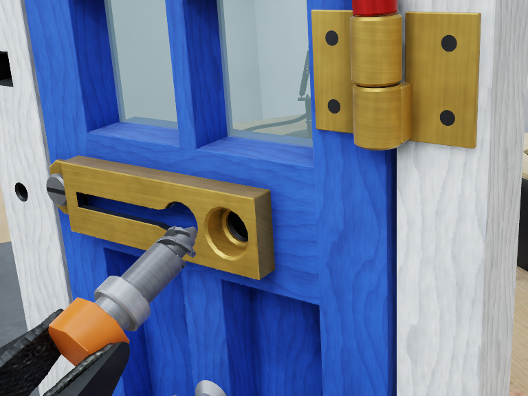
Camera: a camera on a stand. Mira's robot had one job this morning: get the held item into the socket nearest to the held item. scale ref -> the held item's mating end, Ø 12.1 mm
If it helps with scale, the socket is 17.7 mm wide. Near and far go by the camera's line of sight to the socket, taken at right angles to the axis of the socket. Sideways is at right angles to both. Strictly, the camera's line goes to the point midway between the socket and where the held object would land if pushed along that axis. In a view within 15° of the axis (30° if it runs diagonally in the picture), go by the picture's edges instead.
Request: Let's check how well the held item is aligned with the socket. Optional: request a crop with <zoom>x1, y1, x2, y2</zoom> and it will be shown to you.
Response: <zoom>90, 90, 350, 350</zoom>
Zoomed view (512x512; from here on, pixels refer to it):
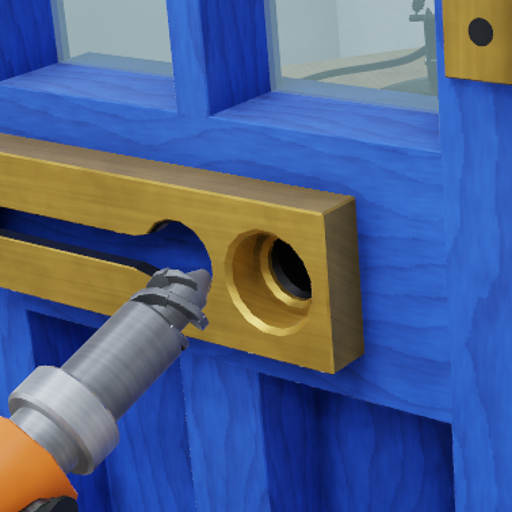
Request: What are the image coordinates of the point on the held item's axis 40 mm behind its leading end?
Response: (39, 444)
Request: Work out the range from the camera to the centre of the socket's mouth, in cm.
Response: 26.8 cm
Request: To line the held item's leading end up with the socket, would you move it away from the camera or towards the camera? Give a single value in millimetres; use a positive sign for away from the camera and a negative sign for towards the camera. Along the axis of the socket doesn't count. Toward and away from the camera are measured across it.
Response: 6.5
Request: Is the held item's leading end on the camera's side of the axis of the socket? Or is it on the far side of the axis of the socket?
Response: camera's side
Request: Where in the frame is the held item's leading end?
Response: (206, 273)
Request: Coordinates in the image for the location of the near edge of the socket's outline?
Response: (302, 264)
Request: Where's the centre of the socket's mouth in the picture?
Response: (269, 282)
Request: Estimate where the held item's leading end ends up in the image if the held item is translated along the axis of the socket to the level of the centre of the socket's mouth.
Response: (275, 237)
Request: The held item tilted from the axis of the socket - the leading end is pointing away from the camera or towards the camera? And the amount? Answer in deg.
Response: towards, 15.1°
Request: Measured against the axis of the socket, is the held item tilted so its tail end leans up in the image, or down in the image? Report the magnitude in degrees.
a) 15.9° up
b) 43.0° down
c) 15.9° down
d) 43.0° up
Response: c
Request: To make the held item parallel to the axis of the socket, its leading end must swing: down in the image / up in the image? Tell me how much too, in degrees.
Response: down, 15.9°
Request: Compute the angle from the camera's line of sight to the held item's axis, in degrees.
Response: 62.8°
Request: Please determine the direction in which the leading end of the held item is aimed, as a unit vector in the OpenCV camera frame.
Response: [0.58, -0.62, 0.53]
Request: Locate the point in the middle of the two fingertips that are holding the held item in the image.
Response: (22, 469)
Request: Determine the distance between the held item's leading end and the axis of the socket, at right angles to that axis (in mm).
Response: 9.1 mm
